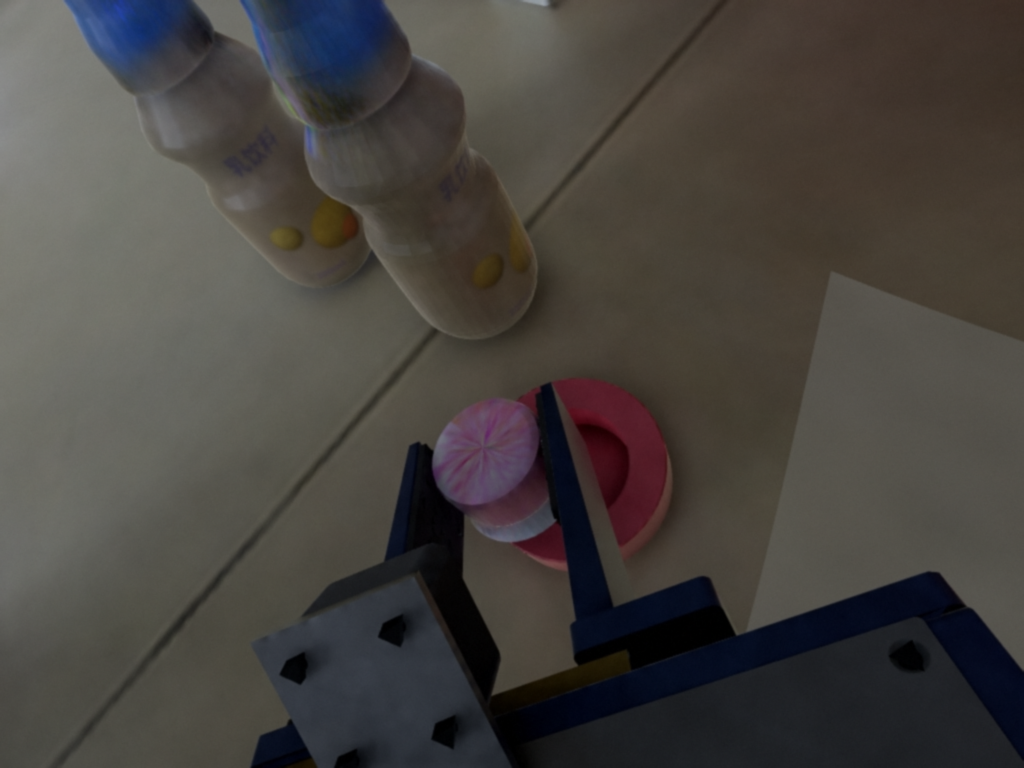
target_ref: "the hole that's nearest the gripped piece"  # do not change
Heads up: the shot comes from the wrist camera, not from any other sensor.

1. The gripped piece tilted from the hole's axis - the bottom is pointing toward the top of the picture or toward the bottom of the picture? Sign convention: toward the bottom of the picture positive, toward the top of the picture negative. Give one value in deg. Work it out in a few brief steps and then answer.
Bottom at (518, 483)
20 mm back along its center line: (491, 455)
If it were straight, that would be at (497, 463)
The difference has a component of 9.3 px toward the top of the picture
At about 3.23 px/mm, that's 9.3 / 3.23 = 2.9 mm
Its top leans asin(2.9 / 20) = 8° that way, so its bottom points toward the bottom of the picture
So: 8
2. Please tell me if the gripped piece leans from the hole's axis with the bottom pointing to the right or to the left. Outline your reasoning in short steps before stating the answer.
Bottom at (518, 483)
20 mm back along its center line: (491, 455)
If it were straight, that would be at (497, 463)
The difference has a component of 7.0 px to the left
At about 3.22 px/mm, that's 7.0 / 3.22 = 2.2 mm
Its top leans asin(2.2 / 20) = 6° that way, so its bottom points to the right
So: Right
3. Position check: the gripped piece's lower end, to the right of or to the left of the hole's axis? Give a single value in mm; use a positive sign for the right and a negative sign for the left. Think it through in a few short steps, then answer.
Bottom at (518, 483), hole at (568, 464)
Gap along the axis ≈ 17.5 mm
Pushed straight in, it lands at (533, 497)
Its miss has a component of 36.3 px to the left
Scale that way ≈ 2.83 px/mm
Offset = 36.3 / 2.83 = 12.8 mm
So: -12.8
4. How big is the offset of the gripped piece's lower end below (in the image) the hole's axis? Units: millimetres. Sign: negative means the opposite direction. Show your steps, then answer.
Bottom at (518, 483), hole at (568, 464)
Gap along the axis ≈ 17.5 mm
Pushed straight in, it lands at (533, 497)
Its miss has a component of 30.0 px toward the bottom of the picture
Scale that way ≈ 2.8 px/mm
Offset = 30.0 / 2.8 = 10.7 mm
So: 10.7
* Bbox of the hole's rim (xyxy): [511, 408, 629, 524]
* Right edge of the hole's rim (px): (629, 457)
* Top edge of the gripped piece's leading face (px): (521, 430)
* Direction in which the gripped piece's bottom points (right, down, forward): [0.41, 0.53, 0.75]
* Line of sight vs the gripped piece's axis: 35 degrees
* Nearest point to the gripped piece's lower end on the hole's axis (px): (556, 447)
